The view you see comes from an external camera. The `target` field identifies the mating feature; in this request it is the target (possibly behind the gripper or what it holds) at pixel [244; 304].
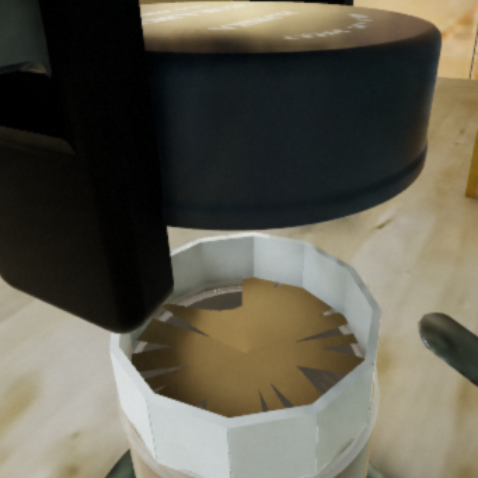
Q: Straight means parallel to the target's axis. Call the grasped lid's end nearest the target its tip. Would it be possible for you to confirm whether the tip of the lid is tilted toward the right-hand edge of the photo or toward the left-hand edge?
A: It is tilted toward the left-hand edge.
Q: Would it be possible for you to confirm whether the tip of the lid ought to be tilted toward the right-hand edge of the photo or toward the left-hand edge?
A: It ought to be tilted toward the right-hand edge.
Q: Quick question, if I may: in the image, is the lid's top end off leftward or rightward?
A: It is off 2° rightward.
